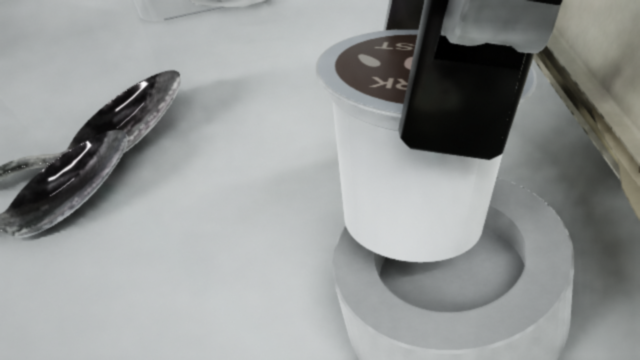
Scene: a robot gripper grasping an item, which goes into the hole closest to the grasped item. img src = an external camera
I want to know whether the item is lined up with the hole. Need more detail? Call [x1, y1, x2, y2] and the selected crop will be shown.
[260, 0, 620, 360]
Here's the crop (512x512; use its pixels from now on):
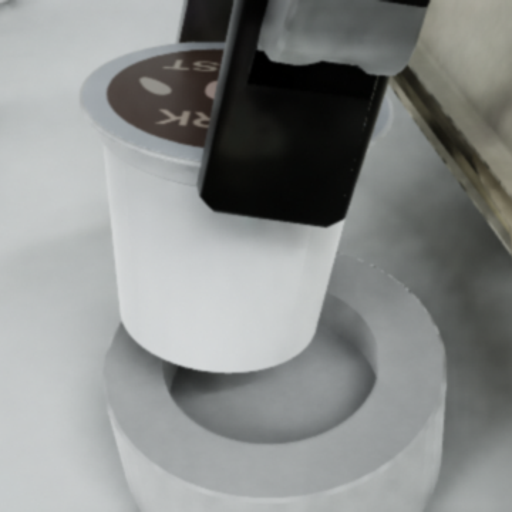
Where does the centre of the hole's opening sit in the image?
(268, 357)
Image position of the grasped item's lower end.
(217, 312)
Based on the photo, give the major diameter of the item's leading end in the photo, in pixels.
197 px
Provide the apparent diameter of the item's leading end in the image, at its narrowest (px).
112 px
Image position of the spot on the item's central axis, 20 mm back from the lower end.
(224, 221)
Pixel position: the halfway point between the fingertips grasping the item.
(239, 151)
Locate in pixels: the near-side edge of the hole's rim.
(281, 443)
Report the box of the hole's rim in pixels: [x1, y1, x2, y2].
[163, 281, 379, 444]
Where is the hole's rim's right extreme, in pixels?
(378, 344)
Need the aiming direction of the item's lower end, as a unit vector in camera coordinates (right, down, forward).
[0.00, 0.85, 0.53]
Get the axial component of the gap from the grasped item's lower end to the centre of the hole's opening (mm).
6 mm
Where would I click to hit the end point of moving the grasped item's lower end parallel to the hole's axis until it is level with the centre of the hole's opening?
(220, 333)
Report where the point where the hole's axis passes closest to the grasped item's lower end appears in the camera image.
(266, 336)
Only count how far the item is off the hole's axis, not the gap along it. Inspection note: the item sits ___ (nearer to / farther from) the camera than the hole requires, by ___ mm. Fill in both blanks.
Farther from, 7 mm
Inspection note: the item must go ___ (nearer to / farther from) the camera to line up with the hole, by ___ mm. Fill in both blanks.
Nearer to, 7 mm
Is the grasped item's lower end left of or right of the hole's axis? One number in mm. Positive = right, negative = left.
-8
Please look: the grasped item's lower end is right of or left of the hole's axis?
Left
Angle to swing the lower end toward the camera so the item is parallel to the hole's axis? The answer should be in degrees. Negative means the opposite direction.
-11
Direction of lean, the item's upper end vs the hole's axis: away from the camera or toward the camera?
Away
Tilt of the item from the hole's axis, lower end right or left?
Left
